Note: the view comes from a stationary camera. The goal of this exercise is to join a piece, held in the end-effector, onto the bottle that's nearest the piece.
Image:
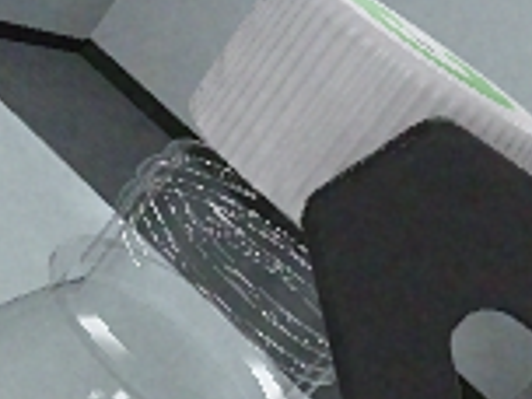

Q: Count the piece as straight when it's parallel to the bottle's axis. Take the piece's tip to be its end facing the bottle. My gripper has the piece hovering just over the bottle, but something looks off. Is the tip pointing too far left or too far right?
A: Too far right.
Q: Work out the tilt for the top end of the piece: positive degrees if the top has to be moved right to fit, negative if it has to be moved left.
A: +3°
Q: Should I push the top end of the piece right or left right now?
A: Right
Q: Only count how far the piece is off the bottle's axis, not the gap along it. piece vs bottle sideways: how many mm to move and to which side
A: 1 mm, left
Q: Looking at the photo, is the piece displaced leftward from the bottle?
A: No
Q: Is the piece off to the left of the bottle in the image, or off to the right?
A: It's off to the right.
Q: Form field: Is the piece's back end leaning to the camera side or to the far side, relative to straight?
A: The back end leans 3° to the camera side.
